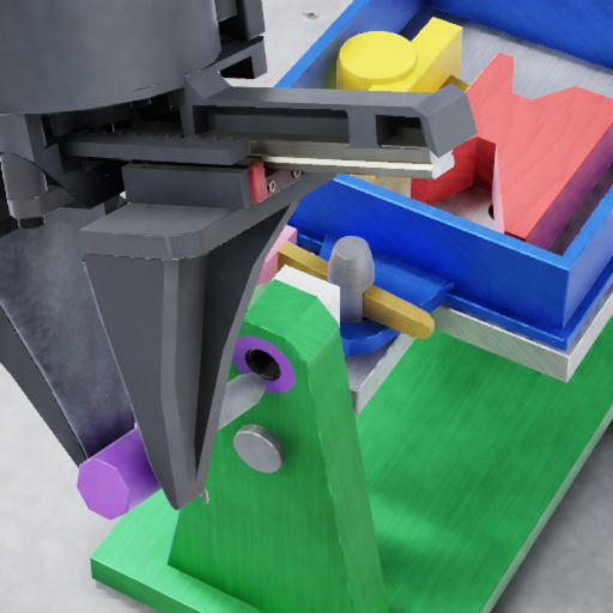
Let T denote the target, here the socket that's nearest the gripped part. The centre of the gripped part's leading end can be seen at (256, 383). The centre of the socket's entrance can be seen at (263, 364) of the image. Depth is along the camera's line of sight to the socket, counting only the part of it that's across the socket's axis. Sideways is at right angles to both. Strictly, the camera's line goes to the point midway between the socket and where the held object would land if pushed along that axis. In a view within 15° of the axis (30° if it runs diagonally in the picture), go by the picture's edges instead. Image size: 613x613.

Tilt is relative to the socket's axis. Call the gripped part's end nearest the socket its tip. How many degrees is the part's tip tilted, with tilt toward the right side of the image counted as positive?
12°

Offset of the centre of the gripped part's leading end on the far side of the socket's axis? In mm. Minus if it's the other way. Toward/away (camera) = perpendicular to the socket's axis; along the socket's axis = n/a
3.4

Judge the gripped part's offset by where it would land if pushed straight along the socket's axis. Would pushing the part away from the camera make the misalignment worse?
Yes

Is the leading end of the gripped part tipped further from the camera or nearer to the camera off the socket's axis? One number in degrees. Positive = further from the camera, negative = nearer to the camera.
16

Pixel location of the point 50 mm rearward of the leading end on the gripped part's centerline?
(136, 466)

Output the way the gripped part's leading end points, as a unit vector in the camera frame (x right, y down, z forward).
[0.51, -0.34, 0.79]

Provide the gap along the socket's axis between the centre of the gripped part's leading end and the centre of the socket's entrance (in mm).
3.4 mm

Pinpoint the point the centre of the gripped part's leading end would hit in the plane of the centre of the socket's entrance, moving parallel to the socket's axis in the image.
(263, 374)

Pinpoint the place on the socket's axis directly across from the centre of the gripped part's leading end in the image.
(256, 373)
